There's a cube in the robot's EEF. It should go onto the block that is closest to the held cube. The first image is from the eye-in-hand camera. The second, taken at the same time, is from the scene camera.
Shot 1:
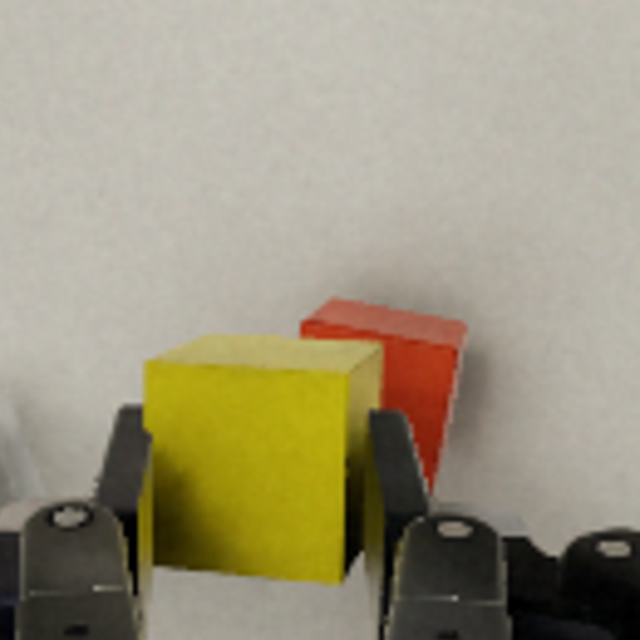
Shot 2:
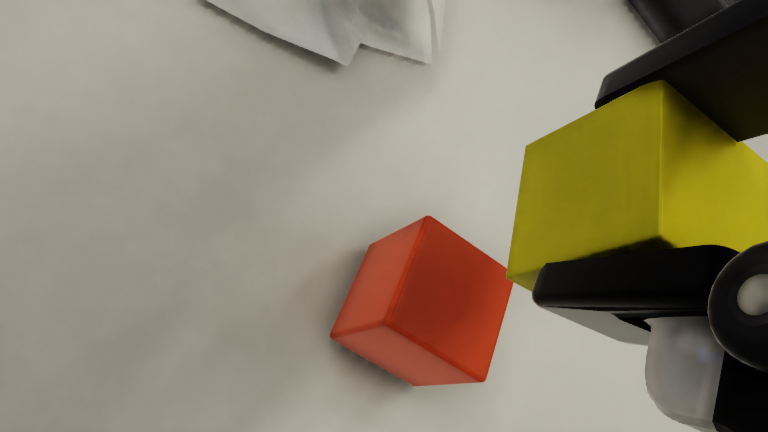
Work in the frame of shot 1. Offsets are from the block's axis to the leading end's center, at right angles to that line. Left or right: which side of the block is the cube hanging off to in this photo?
left
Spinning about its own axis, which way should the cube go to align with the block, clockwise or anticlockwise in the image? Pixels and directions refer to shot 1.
It should go clockwise.
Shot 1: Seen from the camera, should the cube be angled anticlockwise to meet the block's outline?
No
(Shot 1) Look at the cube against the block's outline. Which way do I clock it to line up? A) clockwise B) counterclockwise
A
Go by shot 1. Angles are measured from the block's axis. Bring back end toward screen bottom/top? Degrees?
Toward screen bottom, 2.0°
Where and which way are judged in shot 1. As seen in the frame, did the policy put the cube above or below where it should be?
Above
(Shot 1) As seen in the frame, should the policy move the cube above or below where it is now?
Below
